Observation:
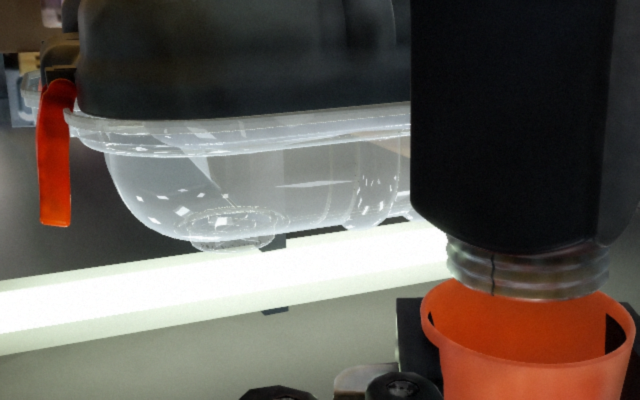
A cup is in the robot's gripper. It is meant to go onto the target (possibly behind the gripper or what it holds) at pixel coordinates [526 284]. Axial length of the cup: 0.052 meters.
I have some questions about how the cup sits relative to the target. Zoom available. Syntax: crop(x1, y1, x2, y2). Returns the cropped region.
crop(290, 50, 640, 400)
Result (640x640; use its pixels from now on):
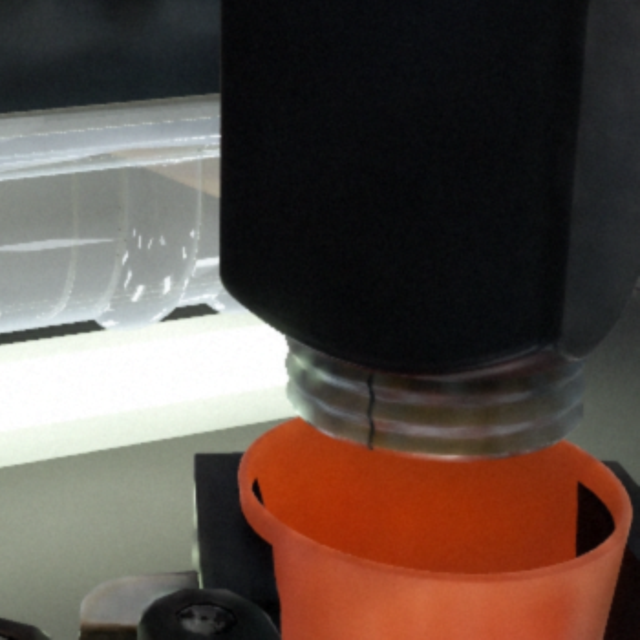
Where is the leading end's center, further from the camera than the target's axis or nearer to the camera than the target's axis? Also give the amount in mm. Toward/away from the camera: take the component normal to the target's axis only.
3 mm nearer
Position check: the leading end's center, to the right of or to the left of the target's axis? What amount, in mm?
0 mm
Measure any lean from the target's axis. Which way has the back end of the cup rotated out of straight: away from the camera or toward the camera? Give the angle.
Away from the camera, 2°
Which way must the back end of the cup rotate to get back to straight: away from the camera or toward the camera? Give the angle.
Toward the camera, 2°
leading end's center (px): (429, 475)
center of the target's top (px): (431, 429)
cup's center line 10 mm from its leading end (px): (424, 558)
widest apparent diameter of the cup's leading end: 396 px
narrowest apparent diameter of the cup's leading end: 168 px
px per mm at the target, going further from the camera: 3.4
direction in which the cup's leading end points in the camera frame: [-0.03, -0.95, -0.30]
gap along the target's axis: 4 mm
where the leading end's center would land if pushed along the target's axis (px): (431, 440)
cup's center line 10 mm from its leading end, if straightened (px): (425, 560)
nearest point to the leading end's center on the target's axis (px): (430, 463)
